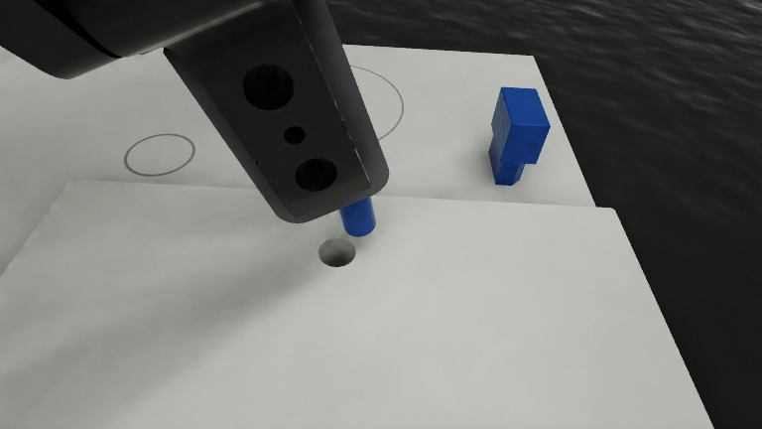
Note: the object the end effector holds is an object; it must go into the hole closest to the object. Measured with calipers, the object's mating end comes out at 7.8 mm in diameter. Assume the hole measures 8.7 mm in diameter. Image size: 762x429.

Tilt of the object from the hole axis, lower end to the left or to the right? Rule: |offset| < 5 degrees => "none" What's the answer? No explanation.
right

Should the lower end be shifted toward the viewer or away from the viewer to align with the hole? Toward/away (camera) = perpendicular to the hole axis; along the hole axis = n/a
toward

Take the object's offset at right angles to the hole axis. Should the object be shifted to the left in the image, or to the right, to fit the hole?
It should be shifted to the left.

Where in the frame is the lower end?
(360, 225)

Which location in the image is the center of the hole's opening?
(337, 251)

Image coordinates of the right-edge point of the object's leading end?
(376, 223)

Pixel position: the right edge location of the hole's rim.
(355, 251)

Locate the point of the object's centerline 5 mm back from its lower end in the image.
(356, 212)

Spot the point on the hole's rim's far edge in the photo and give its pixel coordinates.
(337, 237)

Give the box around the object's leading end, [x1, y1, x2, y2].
[344, 212, 376, 238]

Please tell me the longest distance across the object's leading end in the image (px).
32

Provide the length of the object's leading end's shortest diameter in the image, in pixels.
25

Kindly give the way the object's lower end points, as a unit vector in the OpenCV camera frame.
[0.12, 0.63, 0.77]

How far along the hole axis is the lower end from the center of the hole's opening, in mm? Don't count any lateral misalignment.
5 mm

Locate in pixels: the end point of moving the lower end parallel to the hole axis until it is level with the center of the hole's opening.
(359, 239)

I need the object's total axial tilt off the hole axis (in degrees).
11
